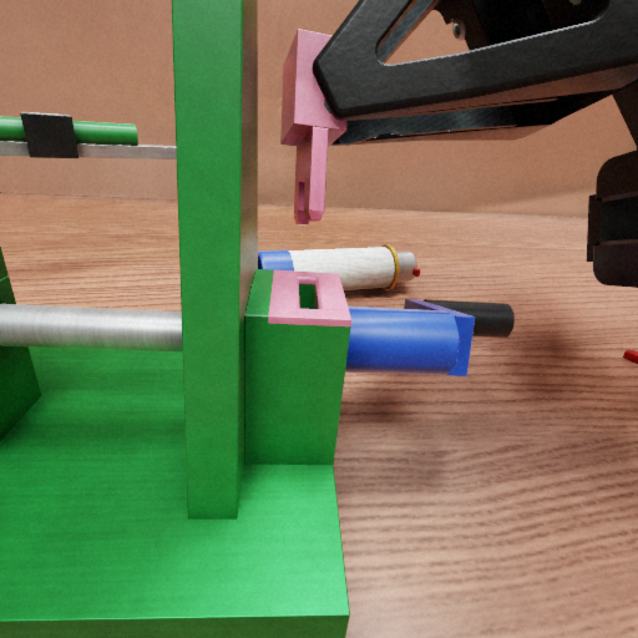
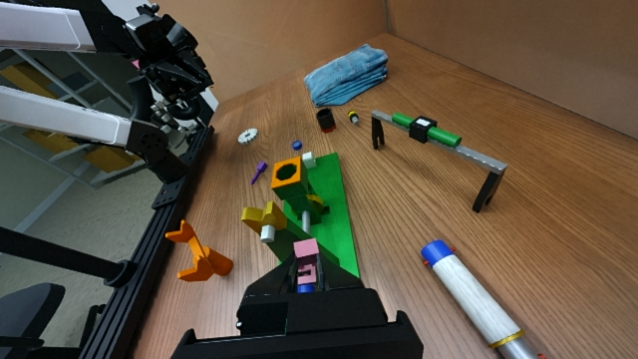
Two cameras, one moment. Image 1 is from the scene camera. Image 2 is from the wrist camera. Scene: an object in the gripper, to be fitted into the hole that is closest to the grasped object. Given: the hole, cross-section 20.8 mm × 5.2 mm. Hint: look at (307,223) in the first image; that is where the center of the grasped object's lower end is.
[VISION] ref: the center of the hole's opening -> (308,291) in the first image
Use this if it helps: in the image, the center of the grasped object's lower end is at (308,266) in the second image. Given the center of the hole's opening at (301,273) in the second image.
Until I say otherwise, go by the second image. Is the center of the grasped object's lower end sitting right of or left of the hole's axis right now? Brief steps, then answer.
Leading end at (308,266), hole at (301,273)
Gap along the axis ≈ 15.5 mm
Pushed straight in, it lands at (313,271)
Its miss has a component of 11.3 px right
Scale that way ≈ 0.86 px/mm
Offset = 11.3 / 0.86 = 13.1 mm
Answer: Right
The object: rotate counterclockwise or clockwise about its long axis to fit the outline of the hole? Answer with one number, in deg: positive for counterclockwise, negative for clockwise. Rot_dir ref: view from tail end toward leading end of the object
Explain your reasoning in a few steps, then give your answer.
Across its leading end, its midline runs from (298,268) to (317,264)
Matched to the hole, that would run from (298,266) to (317,266)
So it's rolled about 11° counterclockwise
Answer: -11
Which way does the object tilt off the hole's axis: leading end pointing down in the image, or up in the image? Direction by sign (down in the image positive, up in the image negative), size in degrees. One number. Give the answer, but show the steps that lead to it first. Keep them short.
Leading end at (308,266)
30 mm back along its center line: (306,254)
If it were straight, that would be at (296,255)
The difference has a component of 0.8 px up in the image
At about 1.08 px/mm, that's 0.8 / 1.08 = 0.7 mm
Its tail end leans asin(0.7 / 30) = 1° that way, so its leading end points down in the image
Answer: 1
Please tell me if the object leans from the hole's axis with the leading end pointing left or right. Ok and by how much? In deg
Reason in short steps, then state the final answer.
Leading end at (308,266)
30 mm back along its center line: (306,254)
If it were straight, that would be at (296,255)
The difference has a component of 9.6 px right
At about 1.01 px/mm, that's 9.6 / 1.01 = 9.5 mm
Its tail end leans asin(9.5 / 30) = 18° that way, so its leading end points left
Answer: Left, 18 degrees
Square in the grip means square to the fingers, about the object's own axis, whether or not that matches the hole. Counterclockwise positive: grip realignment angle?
-9°
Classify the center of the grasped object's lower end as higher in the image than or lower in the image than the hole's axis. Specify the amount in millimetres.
Higher, 1.5 mm
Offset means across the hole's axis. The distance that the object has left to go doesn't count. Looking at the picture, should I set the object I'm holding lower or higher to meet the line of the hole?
lower
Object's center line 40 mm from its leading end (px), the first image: (314,72)
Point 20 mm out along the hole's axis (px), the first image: (313,218)
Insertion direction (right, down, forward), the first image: [-0.08, 0.89, 0.44]
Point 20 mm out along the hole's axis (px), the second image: (294,268)
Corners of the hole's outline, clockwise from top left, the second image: (293,272), (310,269), (310,275), (292,277)
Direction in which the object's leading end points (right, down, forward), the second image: [0.00, 0.69, 0.73]
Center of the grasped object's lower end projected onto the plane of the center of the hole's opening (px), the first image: (304,274)
